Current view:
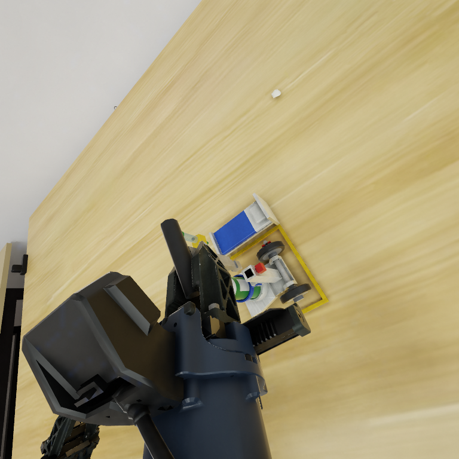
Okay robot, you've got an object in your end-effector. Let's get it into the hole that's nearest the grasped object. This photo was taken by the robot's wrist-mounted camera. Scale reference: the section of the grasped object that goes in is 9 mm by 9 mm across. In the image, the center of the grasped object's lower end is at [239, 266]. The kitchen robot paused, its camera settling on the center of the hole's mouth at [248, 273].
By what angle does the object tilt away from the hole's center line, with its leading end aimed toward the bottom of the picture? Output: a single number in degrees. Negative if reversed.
1

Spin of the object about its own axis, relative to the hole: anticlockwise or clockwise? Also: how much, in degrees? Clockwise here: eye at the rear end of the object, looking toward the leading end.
Unclear from this view: somewhere between 22 degrees clockwise and 14 degrees anticlockwise. I'd look again from closer, or from another side.

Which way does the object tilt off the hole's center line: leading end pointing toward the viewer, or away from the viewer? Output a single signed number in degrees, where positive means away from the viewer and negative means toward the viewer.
5

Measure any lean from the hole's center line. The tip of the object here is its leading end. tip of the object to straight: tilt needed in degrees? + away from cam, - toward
-5°

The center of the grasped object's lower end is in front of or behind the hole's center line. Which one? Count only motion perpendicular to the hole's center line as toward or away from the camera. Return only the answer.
behind
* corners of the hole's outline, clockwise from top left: [243, 271], [249, 267], [253, 274], [246, 279]
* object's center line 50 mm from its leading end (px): [217, 262]
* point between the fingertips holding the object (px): [195, 248]
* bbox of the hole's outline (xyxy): [243, 267, 253, 279]
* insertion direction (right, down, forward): [0.53, 0.22, 0.82]

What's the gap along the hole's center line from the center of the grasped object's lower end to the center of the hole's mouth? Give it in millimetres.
Can't tell exactly at this size: probably 7 to 34 mm. A closer look would help.
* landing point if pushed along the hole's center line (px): [246, 268]
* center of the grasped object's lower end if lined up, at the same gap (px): [241, 272]
